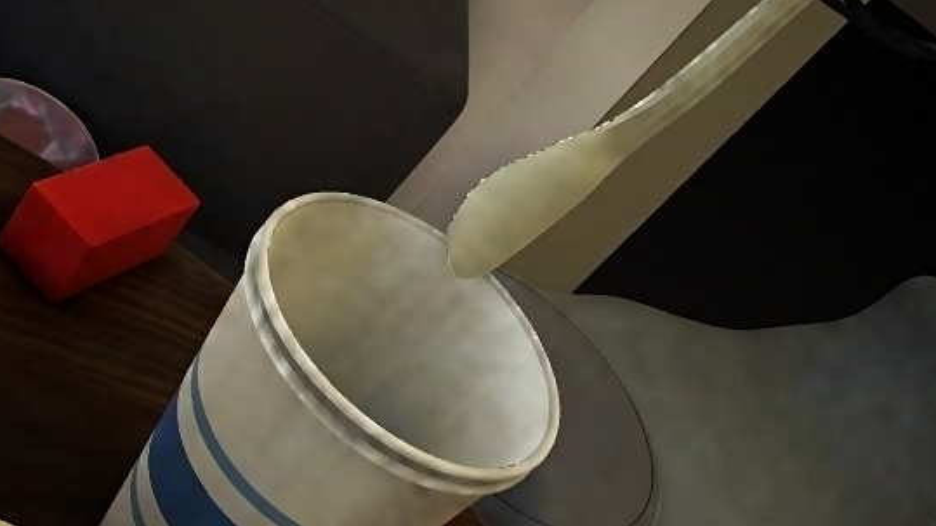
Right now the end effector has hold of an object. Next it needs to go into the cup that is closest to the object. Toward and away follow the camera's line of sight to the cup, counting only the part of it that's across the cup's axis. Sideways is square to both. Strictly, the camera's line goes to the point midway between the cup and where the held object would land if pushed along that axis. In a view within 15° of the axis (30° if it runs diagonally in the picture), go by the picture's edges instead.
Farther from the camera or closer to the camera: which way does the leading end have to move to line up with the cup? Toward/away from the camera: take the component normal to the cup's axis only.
Farther

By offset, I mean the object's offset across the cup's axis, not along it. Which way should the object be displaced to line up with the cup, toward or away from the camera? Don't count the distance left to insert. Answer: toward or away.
away

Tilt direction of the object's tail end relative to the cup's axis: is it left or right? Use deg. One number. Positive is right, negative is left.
+8

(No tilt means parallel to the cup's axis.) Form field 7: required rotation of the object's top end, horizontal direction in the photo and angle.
Left, 8°

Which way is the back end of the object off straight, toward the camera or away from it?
Away from the camera, by 20°.

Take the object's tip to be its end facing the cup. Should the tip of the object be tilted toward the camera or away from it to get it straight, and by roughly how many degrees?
Away from the camera, 20°
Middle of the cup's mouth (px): (417, 324)
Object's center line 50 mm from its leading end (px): (626, 135)
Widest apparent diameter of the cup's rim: 344 px
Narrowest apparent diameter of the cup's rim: 184 px
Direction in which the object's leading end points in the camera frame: [-0.76, 0.62, 0.20]
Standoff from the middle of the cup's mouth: 19.5 mm
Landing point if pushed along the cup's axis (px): (407, 327)
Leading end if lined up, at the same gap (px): (465, 273)
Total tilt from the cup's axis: 22 deg
